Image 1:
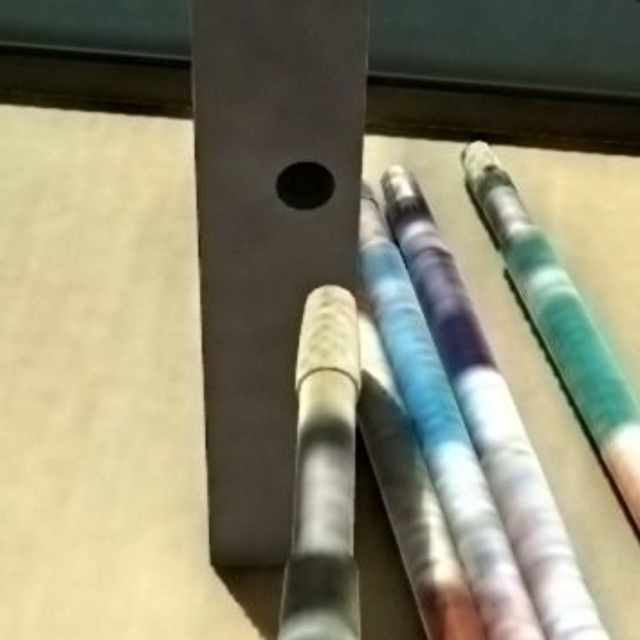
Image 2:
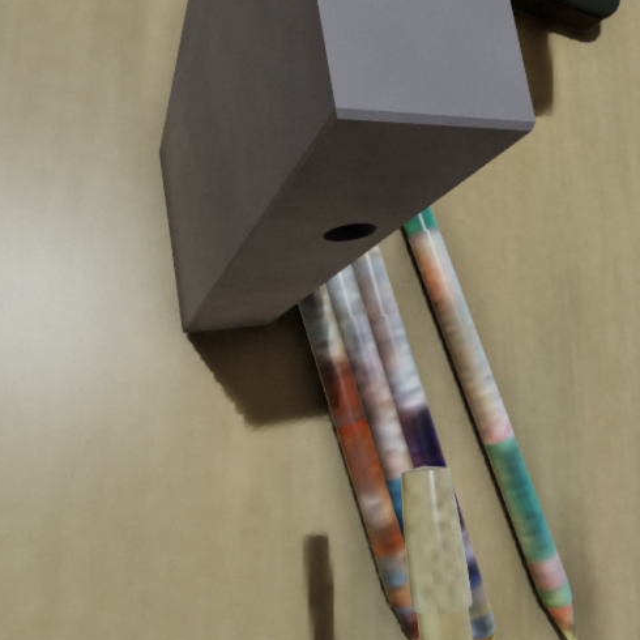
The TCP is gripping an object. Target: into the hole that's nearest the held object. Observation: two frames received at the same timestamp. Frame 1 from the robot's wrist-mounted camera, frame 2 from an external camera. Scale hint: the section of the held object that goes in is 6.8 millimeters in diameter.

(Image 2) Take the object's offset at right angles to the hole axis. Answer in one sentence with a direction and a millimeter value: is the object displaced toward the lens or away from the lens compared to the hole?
It is displaced 6 mm toward the lens.
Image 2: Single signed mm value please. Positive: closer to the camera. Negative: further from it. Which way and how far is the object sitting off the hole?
6
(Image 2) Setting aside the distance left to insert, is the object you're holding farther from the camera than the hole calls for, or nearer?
Nearer
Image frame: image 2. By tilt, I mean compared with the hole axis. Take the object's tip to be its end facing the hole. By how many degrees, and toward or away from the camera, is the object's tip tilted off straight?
5 degrees, away from the camera.
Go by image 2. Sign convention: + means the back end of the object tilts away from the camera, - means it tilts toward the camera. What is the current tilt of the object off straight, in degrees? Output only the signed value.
-5
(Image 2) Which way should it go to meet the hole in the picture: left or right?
Left
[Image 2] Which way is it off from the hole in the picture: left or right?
Right
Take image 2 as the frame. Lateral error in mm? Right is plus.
4 mm
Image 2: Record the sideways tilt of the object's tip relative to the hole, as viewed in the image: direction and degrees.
Right, 3°
